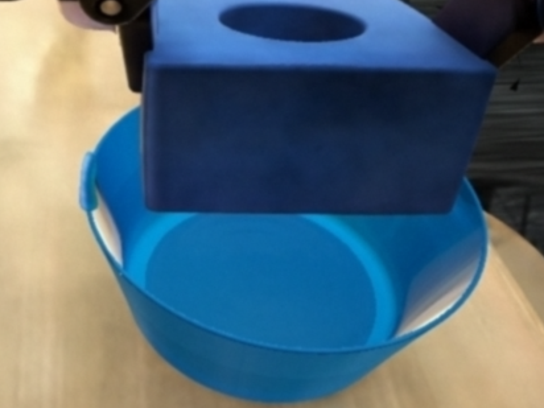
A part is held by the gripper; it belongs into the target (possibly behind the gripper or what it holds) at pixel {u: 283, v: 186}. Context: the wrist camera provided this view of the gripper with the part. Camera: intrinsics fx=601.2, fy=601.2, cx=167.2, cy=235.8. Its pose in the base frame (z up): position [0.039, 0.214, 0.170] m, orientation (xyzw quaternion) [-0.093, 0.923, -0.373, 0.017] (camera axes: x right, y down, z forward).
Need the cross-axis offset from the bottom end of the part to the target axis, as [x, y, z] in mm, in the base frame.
[-5.7, 2.1, 0.0]
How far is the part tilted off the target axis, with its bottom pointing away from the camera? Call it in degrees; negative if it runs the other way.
-11.9
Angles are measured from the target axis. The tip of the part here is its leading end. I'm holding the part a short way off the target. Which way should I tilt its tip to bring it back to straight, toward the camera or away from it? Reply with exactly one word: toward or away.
away
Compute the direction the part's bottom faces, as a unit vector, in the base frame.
[-0.05, 0.21, -0.98]
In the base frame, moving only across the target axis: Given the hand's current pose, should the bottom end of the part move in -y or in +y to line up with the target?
+y
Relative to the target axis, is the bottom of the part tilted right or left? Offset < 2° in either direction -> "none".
Right
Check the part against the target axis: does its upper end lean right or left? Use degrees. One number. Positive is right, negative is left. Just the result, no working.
-3.7
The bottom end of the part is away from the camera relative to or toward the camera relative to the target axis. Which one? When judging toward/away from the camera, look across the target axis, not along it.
Away
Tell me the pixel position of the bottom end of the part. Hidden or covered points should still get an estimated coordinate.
[271, 149]
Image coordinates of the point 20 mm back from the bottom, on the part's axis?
[280, 83]
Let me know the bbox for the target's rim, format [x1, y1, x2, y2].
[95, 83, 482, 348]
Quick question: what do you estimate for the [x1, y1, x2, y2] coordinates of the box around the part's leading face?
[137, 99, 454, 221]
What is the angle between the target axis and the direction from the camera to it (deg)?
50.0
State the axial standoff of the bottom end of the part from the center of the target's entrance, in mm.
11.6
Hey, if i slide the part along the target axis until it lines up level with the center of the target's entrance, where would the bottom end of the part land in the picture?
[265, 179]
